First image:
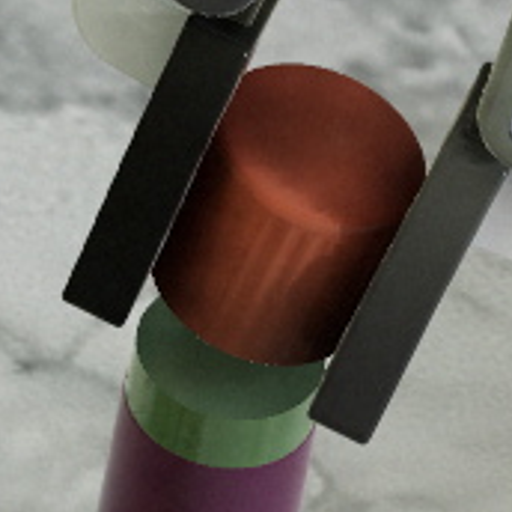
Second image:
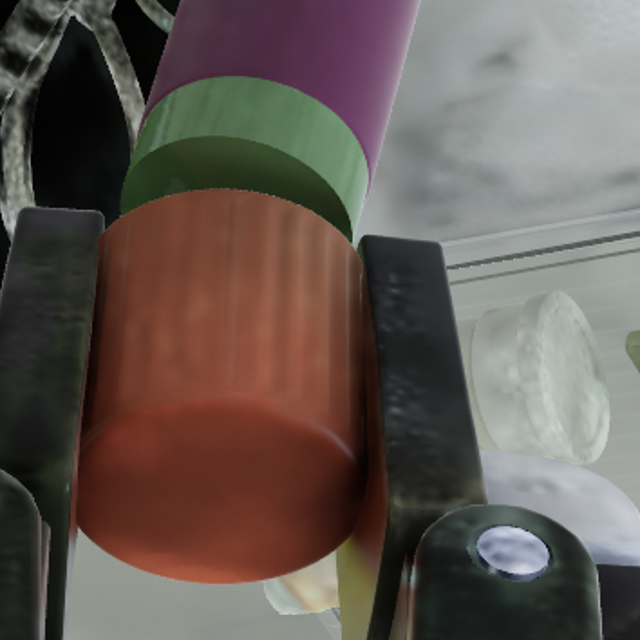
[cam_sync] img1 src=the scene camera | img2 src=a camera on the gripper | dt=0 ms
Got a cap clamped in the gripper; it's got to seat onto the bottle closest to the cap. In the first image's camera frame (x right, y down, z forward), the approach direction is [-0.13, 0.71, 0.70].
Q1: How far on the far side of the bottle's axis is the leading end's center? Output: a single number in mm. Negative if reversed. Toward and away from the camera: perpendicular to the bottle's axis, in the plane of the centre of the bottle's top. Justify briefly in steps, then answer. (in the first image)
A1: The first image: leading end at x=255, y=280, bottle at x=231, y=347
The second image: leading end at x=224, y=291, bottle at x=235, y=225
Let g be the gap along the axis, d the offset away from the first image's camera, and s the offset to the right in the first image
s ≈ 1.2 mm
In the first image it looks 7.5 mm out along the axis: 0.69 g + 0.72 d = 7.5
In the second image it looks 5.5 mm out along the axis: 0.73 g - 0.65 d - 0.2 s = 5.5
Solving: g = 9.2 mm, d = 1.6 mm
Final answer: 1.6

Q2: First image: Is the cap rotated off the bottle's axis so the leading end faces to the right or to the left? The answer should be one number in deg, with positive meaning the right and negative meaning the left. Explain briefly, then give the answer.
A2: Leading end at x=255, y=280
20 mm back along its center line: x=316, y=155
If it were straight, that would be at x=282, y=146
The difference has a component of 34.5 px to the right
At about 9.73 px/mm, that's 34.5 / 9.73 = 3.5 mm
Its back end leans asin(3.5 / 20) = 10° that way, so its leading end points to the left
Final answer: -10

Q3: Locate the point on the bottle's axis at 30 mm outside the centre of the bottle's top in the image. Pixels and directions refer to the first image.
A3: x=270, y=148

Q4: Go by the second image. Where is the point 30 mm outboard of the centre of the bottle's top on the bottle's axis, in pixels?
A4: x=154, y=499

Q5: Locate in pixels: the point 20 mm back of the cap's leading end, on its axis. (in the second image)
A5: x=215, y=482

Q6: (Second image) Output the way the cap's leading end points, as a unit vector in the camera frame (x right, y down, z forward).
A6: [0.03, -0.74, 0.67]

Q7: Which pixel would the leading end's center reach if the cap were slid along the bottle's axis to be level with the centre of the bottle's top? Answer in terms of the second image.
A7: x=246, y=213

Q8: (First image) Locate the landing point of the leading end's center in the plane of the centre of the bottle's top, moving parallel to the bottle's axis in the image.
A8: x=243, y=339

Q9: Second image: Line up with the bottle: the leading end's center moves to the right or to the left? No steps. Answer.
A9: left

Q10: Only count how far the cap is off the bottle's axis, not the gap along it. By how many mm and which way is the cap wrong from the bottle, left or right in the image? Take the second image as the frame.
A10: 0.7 mm right
